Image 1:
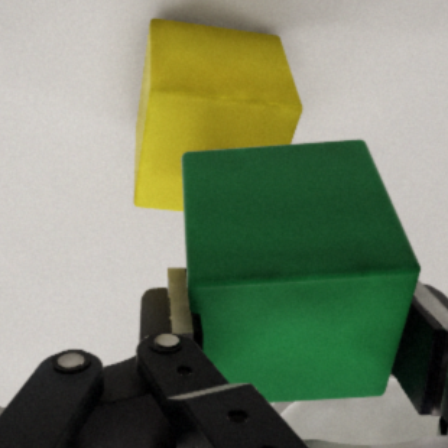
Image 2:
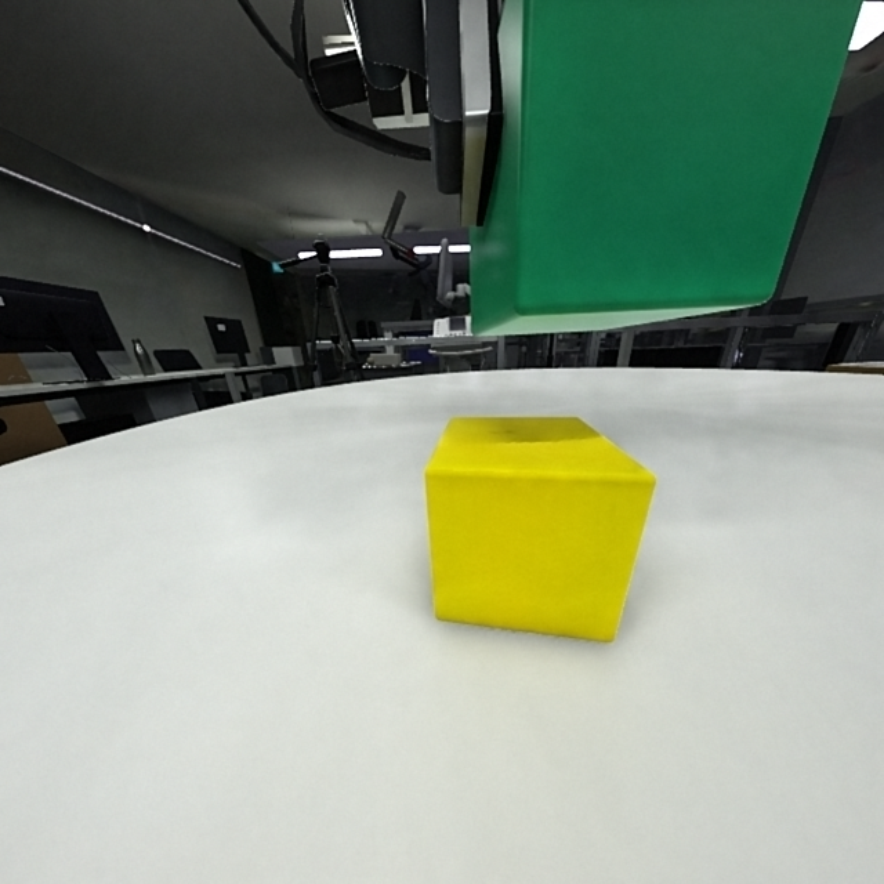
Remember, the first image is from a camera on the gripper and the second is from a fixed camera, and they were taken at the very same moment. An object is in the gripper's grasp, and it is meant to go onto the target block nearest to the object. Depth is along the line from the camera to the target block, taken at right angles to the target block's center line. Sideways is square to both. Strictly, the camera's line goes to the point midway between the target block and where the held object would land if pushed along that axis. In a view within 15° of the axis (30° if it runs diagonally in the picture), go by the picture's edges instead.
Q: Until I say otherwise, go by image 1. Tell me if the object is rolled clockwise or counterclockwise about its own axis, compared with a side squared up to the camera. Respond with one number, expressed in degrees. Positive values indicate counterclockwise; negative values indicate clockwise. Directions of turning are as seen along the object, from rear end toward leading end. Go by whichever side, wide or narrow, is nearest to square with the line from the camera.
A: -11
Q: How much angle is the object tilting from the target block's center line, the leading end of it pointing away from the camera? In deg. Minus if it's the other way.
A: 1
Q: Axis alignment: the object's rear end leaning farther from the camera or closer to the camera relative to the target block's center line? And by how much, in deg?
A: 1° closer
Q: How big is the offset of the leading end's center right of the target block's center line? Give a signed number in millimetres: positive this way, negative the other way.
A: 14.9
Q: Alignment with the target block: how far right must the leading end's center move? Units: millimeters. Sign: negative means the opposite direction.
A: -14.9
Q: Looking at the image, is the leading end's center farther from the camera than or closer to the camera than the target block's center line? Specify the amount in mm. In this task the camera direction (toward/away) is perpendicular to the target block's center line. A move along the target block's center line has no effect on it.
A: 0.7 mm closer
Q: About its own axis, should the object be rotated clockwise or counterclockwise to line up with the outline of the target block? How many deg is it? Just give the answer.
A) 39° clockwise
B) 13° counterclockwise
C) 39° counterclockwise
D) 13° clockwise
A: D
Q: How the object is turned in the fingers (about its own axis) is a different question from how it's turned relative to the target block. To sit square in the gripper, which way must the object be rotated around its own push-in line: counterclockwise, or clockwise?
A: It must be rotated clockwise, by 5 degrees.
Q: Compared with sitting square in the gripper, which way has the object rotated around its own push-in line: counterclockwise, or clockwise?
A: It has rotated counterclockwise, by 5 degrees.
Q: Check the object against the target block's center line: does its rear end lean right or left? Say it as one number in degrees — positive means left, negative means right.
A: 0
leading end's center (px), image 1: [269, 212]
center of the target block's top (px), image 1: [213, 161]
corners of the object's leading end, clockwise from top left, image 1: [180, 149], [365, 135], [344, 265], [190, 275]
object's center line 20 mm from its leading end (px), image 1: [279, 259]
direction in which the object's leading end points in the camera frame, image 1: [-0.03, -0.69, 0.73]
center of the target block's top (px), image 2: [519, 435]
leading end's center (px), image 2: [575, 325]
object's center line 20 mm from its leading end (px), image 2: [583, 238]
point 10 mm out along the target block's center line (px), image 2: [521, 402]
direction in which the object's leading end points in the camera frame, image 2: [0.05, 0.95, 0.31]
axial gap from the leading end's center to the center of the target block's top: 30.1 mm
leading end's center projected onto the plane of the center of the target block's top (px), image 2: [562, 430]
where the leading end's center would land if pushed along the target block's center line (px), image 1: [257, 152]
